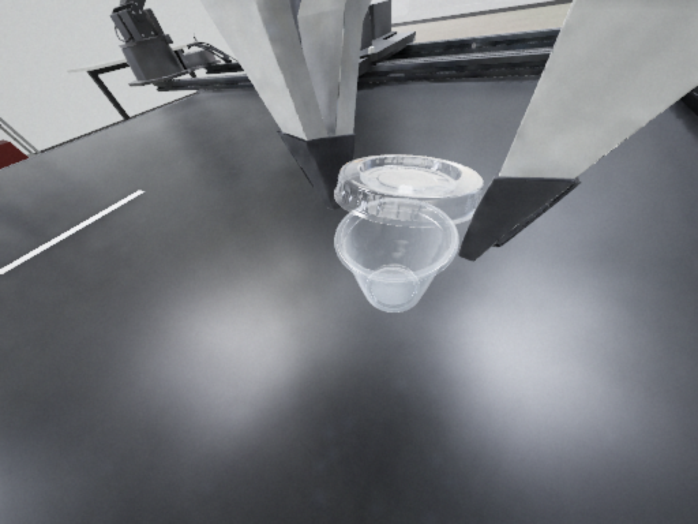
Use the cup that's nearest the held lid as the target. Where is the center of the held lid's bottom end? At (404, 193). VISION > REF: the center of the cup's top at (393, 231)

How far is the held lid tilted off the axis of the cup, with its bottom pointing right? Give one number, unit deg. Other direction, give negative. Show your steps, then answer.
Bottom at (404, 193)
10 mm back along its center line: (409, 161)
If it were straight, that would be at (406, 164)
The difference has a component of 3.5 px right
At about 3.38 px/mm, that's 3.5 / 3.38 = 1.0 mm
Its top leans asin(1.0 / 10) = 6° that way, so its bottom points left
=> -6
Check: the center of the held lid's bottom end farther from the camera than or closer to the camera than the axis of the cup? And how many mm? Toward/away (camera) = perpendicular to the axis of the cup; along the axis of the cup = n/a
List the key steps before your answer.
Bottom at (404, 193), cup at (393, 231)
Gap along the axis ≈ 11.5 mm
Pushed straight on, it lands at (402, 220)
Its miss has a component of 11.6 px farther from the camera
Scale that way ≈ 1.81 px/mm
Offset = 11.6 / 1.81 = 6.4 mm
=> 6.4 mm farther
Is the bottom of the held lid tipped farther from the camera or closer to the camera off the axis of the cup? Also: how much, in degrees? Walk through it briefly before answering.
If it were straight, the held lid would be seen about 57° from end-on
It's seen about 70° from end-on
Its top leans 70 - 57 = 13° farther from the camera, so its bottom points closer to the camera
=> 13 degrees closer
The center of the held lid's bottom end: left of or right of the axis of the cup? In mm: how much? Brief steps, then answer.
Bottom at (404, 193), cup at (393, 231)
Gap along the axis ≈ 11.5 mm
Pushed straight on, it lands at (402, 220)
Its miss has a component of 8.8 px right
Scale that way ≈ 2.79 px/mm
Offset = 8.8 / 2.79 = 3.2 mm
=> 3.2 mm right
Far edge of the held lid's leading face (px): (403, 172)
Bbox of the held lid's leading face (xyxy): [334, 172, 481, 228]
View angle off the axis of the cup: 48 degrees
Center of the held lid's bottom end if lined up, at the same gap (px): (394, 204)
